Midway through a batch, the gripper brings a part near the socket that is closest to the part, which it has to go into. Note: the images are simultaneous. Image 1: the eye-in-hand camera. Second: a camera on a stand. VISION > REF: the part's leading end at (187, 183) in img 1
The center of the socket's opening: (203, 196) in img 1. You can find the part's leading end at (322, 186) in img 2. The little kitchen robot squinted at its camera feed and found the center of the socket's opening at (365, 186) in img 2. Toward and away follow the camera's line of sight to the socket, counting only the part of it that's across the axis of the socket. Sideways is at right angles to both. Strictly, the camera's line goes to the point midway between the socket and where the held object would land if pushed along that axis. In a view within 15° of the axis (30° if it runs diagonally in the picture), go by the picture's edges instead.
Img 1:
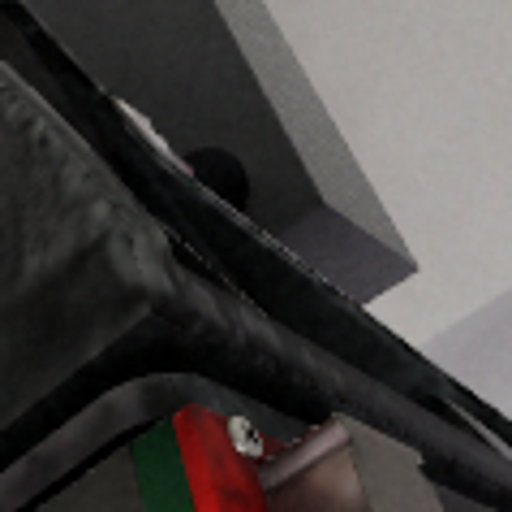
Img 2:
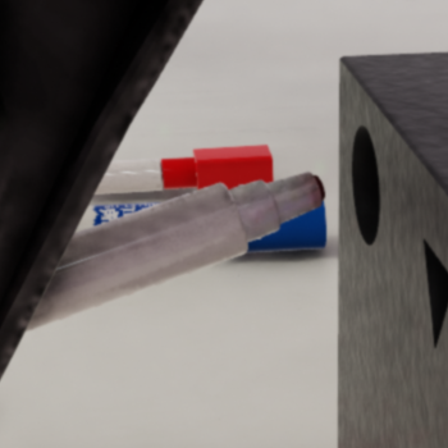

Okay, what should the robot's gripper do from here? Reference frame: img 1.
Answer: Swing the part's back end 15° toward the viewer, pivoting on its leading end. Then slide it straight in.
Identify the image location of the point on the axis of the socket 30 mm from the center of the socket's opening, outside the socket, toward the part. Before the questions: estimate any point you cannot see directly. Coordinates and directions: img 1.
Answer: (89, 129)
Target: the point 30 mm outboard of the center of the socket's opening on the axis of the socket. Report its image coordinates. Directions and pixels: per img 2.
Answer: (138, 199)
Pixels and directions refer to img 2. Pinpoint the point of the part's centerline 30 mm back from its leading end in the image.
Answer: (108, 262)
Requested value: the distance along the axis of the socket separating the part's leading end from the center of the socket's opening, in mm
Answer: 5.8 mm
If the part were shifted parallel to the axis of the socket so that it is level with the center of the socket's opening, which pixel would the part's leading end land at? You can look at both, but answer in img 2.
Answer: (364, 183)
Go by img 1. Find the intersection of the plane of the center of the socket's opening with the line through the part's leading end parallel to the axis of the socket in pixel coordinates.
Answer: (206, 194)
